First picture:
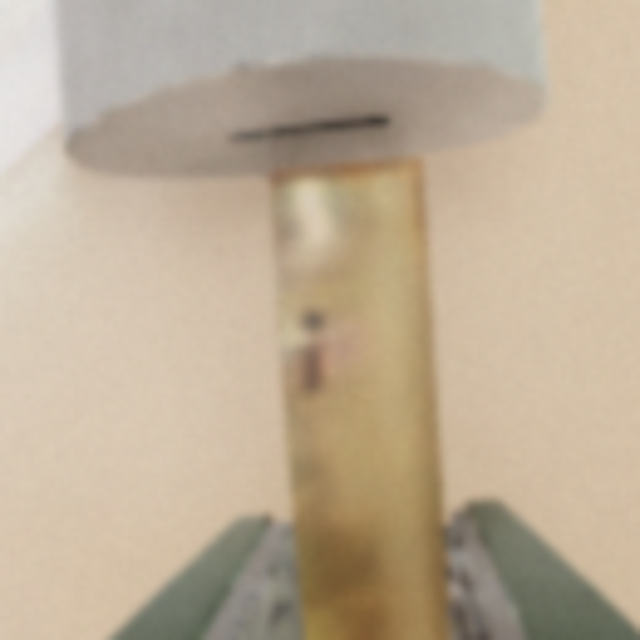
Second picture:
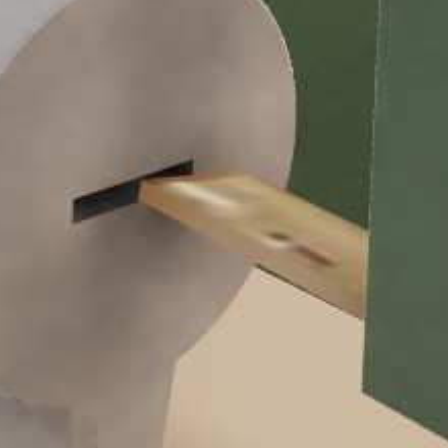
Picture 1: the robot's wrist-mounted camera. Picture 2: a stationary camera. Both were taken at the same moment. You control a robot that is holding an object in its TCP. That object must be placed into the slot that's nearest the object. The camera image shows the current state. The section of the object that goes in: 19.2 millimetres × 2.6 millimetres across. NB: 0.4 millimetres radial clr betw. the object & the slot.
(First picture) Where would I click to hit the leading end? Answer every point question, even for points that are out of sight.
(345, 160)
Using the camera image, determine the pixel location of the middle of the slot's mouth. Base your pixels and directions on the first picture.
(307, 128)
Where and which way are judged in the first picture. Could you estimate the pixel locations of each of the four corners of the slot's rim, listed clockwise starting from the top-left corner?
(225, 136), (388, 117), (388, 123), (229, 141)
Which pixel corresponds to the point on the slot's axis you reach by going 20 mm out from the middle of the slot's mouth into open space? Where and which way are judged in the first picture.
(321, 275)
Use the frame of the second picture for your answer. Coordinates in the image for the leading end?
(190, 183)
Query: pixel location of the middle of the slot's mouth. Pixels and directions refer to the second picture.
(134, 190)
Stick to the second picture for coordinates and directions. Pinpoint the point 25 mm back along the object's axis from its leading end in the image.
(335, 256)
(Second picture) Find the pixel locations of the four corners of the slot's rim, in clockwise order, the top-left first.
(72, 199), (193, 158), (192, 182), (72, 224)
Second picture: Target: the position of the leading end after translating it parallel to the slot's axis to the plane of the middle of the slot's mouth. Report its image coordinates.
(160, 169)
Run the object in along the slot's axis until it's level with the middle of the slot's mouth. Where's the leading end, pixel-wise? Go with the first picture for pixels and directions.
(341, 121)
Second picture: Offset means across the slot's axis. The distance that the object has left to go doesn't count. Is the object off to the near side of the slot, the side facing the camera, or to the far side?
far
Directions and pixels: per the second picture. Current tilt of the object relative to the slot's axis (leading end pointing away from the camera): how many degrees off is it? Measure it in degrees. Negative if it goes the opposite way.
0.9
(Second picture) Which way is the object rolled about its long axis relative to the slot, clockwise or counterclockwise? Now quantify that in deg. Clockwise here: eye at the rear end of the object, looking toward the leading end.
clockwise, 12.5°
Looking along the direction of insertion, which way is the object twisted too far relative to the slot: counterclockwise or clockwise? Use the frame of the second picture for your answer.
clockwise
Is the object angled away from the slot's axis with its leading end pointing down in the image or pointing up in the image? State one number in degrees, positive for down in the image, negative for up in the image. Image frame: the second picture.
-0.9
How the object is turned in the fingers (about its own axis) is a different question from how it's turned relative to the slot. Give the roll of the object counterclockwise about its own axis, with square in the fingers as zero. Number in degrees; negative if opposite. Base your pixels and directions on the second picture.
-13.3
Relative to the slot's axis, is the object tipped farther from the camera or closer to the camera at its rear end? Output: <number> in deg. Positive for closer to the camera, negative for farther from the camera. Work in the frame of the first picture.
-0.3
